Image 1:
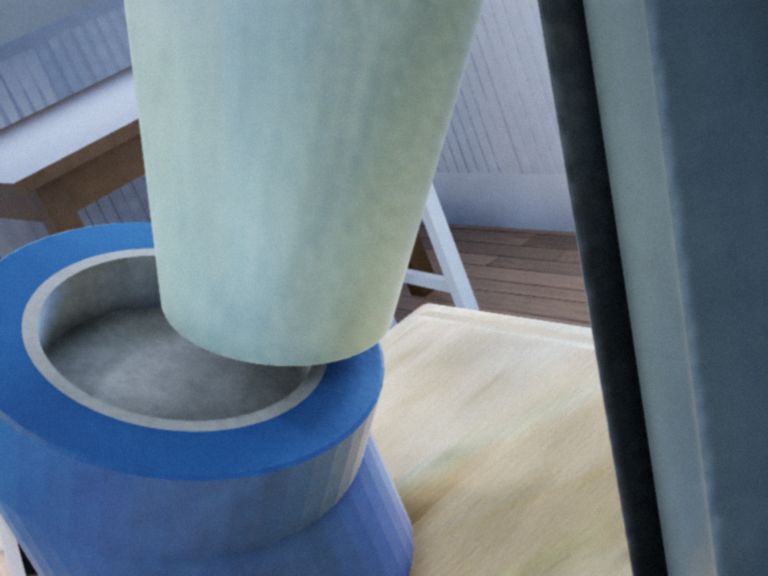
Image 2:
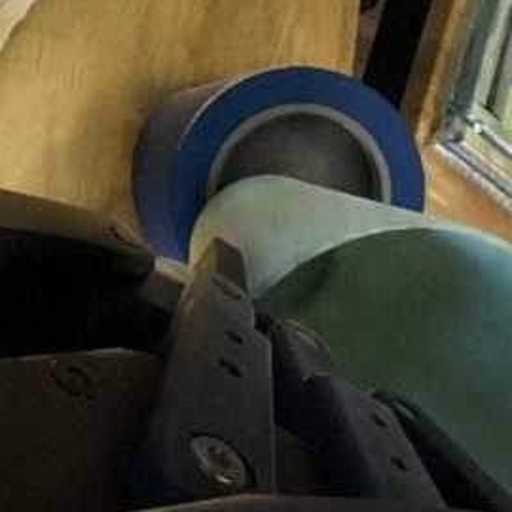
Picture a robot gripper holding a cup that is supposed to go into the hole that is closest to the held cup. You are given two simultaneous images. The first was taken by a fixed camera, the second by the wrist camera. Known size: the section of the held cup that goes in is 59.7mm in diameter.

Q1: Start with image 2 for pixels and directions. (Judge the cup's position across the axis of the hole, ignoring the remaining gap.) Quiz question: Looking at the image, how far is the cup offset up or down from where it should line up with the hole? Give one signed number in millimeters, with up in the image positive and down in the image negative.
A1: -17.6 mm
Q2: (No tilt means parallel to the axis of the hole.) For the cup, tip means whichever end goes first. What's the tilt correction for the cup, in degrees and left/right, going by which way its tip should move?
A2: 8° right
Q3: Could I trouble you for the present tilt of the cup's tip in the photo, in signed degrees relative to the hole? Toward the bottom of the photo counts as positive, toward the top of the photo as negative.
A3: -2°
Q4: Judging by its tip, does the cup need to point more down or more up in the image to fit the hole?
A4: down
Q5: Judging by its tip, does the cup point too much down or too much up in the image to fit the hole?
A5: up
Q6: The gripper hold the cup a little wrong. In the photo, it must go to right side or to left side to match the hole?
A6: Right side
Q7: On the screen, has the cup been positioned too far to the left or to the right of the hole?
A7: It has been positioned too far to the left.
